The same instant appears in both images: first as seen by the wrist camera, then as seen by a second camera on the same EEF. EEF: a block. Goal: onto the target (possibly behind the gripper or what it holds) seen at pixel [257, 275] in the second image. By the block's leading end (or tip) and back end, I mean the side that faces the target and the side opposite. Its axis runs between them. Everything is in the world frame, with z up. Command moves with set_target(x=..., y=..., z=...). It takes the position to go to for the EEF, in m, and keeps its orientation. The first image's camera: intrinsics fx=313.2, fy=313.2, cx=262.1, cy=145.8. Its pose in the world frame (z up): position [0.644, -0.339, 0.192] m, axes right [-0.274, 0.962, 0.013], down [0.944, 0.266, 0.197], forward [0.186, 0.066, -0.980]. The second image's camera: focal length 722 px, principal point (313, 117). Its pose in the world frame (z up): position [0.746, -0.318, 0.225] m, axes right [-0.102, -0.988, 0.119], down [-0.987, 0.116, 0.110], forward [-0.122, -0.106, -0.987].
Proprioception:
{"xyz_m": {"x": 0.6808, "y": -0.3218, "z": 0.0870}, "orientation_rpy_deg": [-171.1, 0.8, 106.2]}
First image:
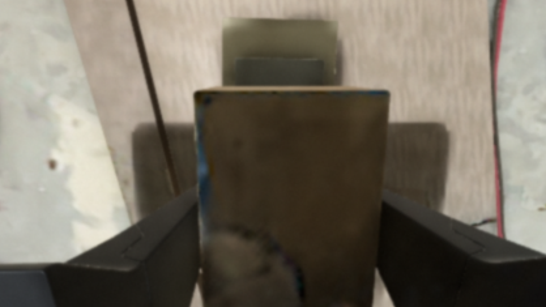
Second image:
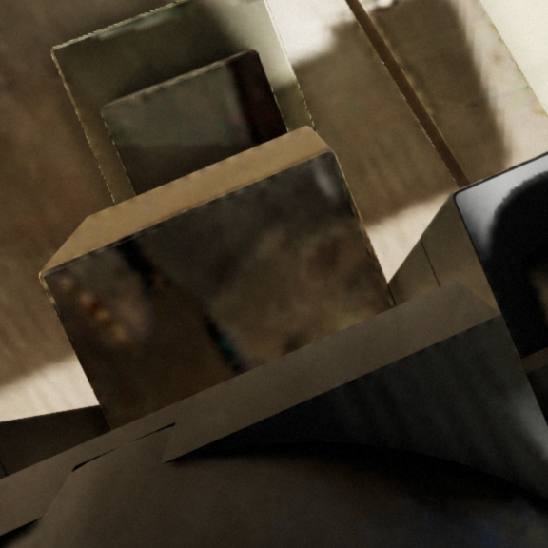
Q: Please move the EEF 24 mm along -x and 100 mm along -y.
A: set_target(x=0.6568, y=-0.4218, z=0.0870)
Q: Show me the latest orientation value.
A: [-171.1, 0.8, 106.2]
